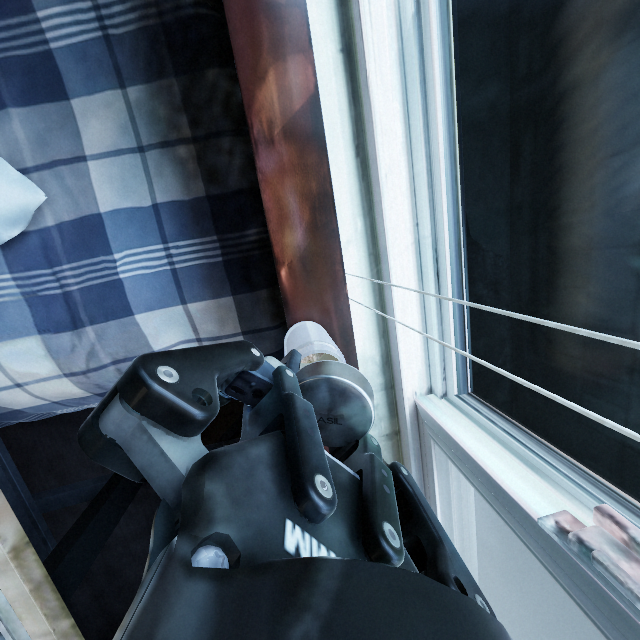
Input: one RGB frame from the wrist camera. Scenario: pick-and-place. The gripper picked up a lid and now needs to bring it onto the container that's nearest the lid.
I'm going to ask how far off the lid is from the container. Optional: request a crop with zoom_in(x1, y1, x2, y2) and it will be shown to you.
zoom_in(260, 320, 420, 480)
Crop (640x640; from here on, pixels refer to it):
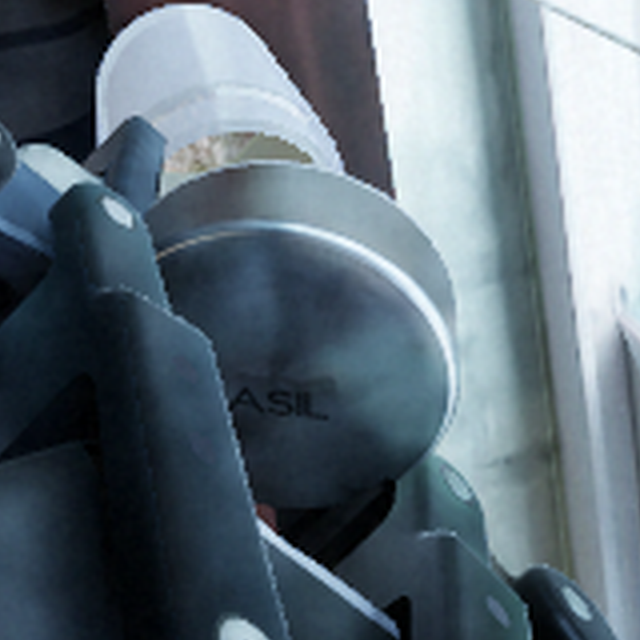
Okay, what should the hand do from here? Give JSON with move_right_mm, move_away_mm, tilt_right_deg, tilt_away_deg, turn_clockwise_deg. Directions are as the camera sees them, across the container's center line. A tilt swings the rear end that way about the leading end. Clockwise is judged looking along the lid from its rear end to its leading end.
{"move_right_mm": -3.1, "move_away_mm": 3.2, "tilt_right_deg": 19, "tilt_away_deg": -8, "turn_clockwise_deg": 0}
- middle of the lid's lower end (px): (283, 303)
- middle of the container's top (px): (235, 233)
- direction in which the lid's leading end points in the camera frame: [0.14, -0.41, 0.90]
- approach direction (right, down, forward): [-0.14, -0.19, 0.97]
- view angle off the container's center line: 25 deg
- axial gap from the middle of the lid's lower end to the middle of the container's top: 31.9 mm
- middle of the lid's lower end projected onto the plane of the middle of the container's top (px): (247, 209)
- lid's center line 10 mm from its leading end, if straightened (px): (298, 341)
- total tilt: 21 deg
